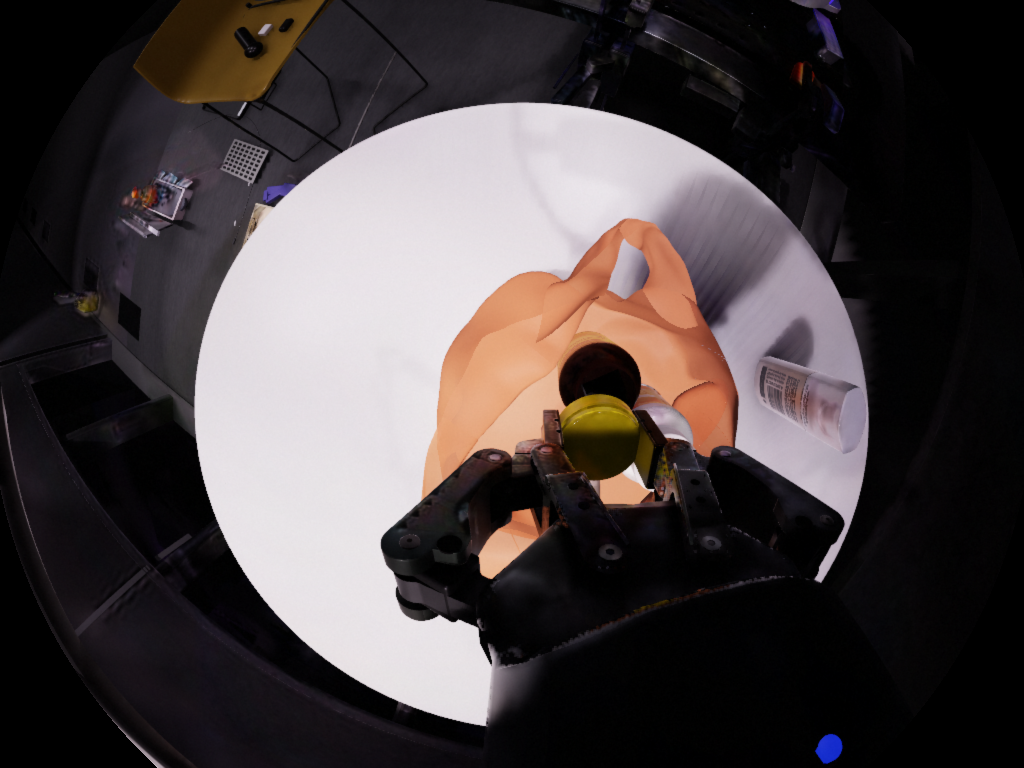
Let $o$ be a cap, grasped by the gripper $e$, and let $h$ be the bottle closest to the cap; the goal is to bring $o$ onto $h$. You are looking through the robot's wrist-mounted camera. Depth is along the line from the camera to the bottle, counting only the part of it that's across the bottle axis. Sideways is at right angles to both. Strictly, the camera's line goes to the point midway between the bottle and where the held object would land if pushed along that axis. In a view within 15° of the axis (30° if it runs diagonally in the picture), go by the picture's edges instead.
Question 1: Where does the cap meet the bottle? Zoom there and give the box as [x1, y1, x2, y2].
[500, 360, 700, 560]
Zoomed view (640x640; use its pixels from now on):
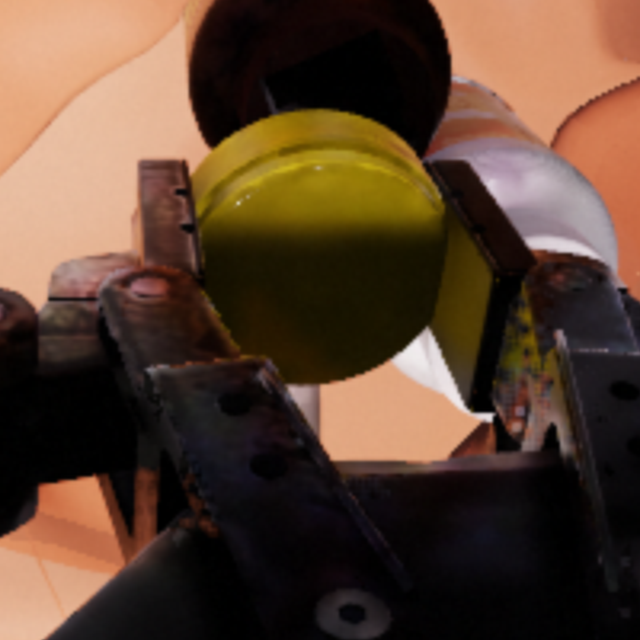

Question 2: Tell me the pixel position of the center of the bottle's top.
[342, 115]

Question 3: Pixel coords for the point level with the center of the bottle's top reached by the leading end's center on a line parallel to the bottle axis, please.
[293, 189]

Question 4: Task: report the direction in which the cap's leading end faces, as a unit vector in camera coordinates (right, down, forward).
[0.05, -0.43, 0.90]

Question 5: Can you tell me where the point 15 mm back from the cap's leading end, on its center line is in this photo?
[320, 287]

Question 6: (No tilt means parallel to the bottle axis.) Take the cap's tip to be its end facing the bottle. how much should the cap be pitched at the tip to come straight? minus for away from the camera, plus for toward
-12°

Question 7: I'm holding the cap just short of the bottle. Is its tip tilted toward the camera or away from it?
Toward the camera.

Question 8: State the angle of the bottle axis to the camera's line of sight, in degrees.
17°

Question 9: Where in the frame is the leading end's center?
[305, 228]

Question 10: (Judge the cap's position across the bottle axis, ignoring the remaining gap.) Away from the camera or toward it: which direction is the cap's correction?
Toward the camera.
